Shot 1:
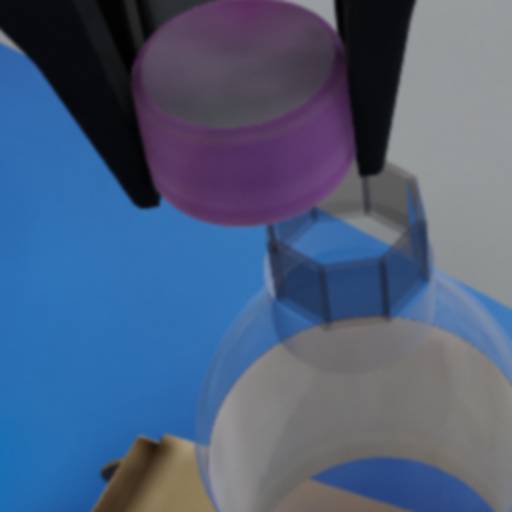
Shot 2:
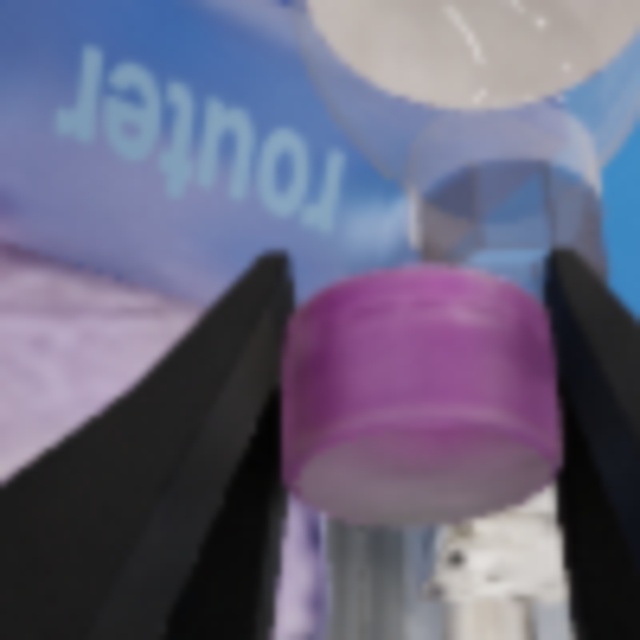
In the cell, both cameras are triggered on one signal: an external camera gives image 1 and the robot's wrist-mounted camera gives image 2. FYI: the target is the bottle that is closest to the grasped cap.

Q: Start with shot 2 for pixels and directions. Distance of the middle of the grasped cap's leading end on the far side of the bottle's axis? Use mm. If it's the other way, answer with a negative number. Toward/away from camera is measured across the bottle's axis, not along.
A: -6

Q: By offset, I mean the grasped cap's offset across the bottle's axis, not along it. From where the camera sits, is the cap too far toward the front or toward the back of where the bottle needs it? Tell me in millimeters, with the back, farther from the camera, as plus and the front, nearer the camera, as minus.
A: -6 mm

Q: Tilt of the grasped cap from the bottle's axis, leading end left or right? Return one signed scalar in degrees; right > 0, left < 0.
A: 0

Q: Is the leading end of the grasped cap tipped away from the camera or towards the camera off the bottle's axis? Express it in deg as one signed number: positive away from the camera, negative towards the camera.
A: -2

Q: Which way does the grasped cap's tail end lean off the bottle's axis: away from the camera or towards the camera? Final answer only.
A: Away
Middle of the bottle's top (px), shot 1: (343,208)
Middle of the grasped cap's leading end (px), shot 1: (252,148)
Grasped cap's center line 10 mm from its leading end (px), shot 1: (244,98)
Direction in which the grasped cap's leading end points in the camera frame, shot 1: [0.07, 0.71, 0.70]
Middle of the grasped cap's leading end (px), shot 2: (419,337)
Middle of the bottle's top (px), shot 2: (514,299)
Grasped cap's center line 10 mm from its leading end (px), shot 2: (421,419)
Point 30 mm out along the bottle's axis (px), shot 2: (538,535)
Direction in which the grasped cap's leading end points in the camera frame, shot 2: [-0.07, -0.79, 0.61]
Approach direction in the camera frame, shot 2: [-0.07, -0.76, 0.64]
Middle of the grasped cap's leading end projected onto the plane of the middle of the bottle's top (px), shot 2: (417,275)
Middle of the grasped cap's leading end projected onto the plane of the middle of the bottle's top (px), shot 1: (259,190)

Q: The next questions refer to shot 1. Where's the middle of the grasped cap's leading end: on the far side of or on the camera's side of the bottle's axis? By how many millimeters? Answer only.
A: 6 mm to the far side

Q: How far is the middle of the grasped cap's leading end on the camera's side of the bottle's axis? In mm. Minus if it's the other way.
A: -6
